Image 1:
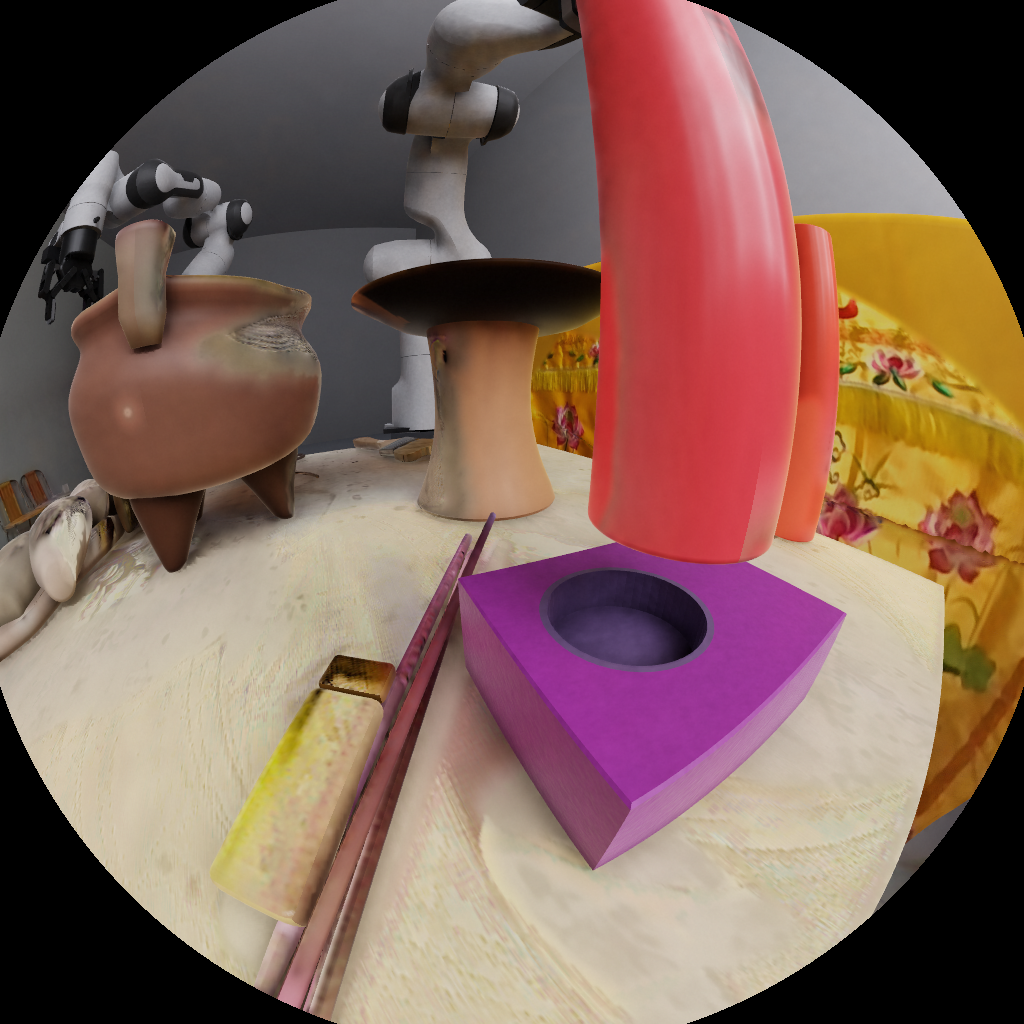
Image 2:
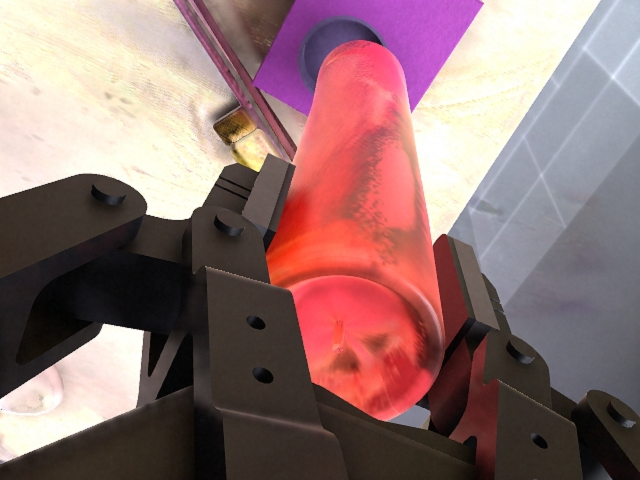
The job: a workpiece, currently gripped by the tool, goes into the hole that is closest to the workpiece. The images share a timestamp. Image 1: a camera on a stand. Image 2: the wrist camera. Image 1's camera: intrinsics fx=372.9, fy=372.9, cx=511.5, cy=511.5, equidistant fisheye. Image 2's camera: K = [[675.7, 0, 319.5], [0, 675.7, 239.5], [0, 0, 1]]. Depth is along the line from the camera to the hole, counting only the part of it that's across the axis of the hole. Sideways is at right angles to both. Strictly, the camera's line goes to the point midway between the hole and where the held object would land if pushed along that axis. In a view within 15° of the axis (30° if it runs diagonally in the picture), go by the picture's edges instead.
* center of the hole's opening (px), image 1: (628, 609)
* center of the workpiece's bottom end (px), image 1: (679, 524)
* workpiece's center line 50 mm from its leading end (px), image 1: (693, 262)
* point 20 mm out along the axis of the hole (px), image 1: (640, 530)
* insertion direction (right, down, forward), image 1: [0.00, 0.94, 0.34]
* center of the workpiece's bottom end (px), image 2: (361, 83)
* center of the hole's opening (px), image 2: (343, 62)
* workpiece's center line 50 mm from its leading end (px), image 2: (356, 119)
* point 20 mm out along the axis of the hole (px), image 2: (341, 74)
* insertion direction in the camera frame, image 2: [0.08, -0.48, 0.87]
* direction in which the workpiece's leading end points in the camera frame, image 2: [0.09, -0.46, 0.88]
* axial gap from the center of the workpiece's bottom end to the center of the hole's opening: 2.40 cm
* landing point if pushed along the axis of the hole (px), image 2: (362, 69)
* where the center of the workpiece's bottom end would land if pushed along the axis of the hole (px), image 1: (659, 626)
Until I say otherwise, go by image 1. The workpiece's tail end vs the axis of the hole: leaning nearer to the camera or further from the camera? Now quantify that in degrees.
further, 1°
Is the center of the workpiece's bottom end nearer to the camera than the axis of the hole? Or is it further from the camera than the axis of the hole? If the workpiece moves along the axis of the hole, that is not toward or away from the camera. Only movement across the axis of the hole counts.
nearer
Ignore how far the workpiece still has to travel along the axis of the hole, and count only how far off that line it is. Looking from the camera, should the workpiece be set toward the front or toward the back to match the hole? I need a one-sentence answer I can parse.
It should be set toward the back.
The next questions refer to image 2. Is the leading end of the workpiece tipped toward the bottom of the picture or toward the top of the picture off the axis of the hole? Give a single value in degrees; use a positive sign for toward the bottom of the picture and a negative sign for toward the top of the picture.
1
